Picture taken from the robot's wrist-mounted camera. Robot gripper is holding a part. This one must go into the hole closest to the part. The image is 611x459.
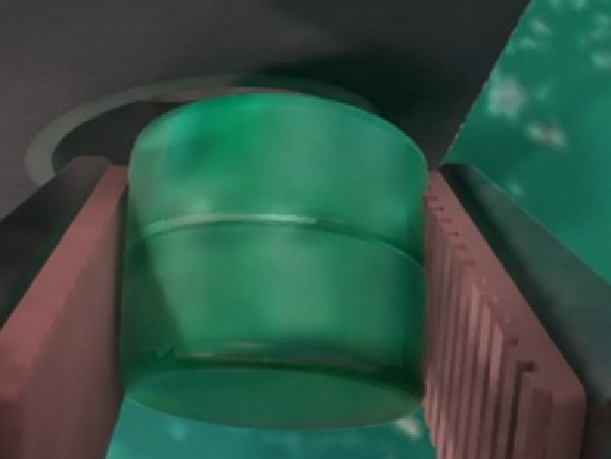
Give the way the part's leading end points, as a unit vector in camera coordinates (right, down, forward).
[0.06, -0.96, 0.26]
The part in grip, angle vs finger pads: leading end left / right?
right
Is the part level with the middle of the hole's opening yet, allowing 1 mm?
no
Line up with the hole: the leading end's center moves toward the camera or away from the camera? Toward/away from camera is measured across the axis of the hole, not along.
away
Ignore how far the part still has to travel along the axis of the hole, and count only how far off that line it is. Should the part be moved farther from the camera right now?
Yes
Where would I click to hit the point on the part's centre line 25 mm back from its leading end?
(265, 388)
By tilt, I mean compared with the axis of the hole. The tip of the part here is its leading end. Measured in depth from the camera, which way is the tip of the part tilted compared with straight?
Away from the camera
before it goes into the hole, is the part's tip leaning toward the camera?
no
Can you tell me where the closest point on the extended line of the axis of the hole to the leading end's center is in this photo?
(214, 212)
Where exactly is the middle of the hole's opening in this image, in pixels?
(207, 155)
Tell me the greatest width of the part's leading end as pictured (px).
295 px
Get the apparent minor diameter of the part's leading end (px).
130 px
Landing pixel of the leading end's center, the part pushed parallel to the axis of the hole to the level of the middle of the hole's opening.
(271, 99)
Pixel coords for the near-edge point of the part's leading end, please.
(279, 85)
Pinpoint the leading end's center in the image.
(280, 162)
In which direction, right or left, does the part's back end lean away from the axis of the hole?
left
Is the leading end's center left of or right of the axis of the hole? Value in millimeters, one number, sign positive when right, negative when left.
8.1
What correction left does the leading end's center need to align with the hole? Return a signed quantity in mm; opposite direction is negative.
8.1
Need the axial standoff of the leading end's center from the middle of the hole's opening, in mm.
7.2 mm
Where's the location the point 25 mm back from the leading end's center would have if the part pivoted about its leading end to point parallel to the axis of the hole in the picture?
(311, 390)
